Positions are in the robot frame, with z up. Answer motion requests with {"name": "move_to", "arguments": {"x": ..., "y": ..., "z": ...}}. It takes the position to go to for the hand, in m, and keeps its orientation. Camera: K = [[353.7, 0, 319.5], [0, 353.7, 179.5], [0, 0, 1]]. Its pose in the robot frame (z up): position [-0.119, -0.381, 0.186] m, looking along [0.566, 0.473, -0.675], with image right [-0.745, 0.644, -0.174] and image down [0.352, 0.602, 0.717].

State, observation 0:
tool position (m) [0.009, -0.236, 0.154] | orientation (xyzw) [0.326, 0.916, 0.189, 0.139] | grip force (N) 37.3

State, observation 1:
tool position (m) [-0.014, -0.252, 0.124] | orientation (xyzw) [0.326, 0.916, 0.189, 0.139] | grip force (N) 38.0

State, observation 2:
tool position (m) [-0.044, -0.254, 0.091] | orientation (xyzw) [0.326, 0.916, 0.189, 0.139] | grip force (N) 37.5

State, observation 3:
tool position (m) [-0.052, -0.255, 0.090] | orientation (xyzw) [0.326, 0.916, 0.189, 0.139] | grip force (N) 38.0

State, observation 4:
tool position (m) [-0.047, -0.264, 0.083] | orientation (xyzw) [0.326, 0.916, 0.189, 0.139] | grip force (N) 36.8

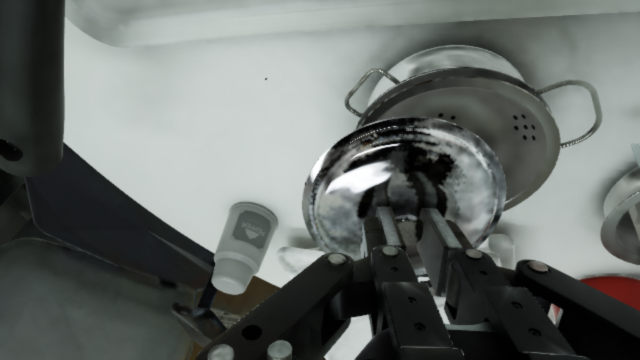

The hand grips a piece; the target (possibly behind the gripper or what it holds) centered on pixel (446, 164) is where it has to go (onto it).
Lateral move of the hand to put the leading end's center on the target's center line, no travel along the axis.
{"name": "move_to", "arguments": {"x": -0.069, "y": -0.256, "z": 0.083}}

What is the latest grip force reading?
36.8 N

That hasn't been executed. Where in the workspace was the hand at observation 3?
[-0.052, -0.255, 0.090]
